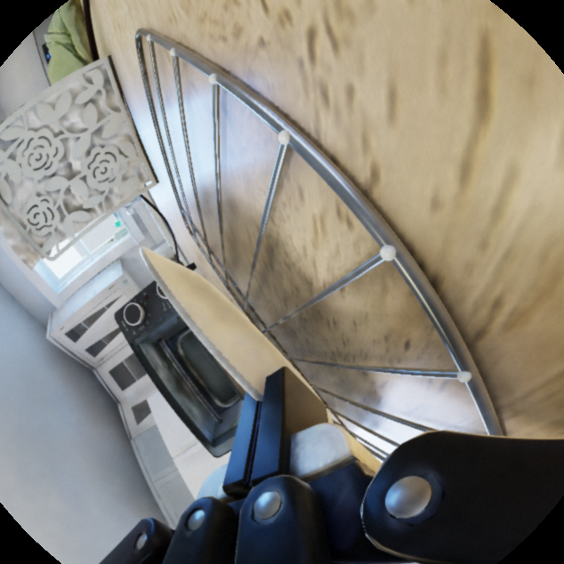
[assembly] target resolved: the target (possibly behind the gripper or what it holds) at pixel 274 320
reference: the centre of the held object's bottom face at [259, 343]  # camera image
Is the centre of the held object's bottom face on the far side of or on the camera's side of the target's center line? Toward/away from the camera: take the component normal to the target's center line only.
far side
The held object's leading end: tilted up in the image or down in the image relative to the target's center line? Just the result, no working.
up
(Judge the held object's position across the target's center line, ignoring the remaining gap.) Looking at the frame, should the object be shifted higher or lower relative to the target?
Higher
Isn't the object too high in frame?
No
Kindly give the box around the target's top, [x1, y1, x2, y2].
[130, 26, 520, 535]
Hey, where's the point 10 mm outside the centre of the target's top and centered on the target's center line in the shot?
[258, 332]
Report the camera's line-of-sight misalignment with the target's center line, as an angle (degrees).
79°
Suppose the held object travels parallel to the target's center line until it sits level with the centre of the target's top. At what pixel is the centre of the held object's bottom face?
[273, 333]
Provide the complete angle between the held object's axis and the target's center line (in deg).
6°
